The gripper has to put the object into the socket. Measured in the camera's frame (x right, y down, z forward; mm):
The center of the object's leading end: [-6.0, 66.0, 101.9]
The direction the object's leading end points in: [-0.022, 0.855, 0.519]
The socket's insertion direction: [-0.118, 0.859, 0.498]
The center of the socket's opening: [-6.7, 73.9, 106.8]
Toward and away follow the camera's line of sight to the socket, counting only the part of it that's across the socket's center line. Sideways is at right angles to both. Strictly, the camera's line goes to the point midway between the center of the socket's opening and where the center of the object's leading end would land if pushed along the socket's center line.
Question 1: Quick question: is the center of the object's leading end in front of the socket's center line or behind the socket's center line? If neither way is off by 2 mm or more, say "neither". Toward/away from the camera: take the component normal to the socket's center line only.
neither
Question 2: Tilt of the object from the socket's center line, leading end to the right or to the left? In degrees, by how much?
5 deg right
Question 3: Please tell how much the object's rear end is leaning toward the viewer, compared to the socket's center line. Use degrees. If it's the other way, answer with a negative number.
2
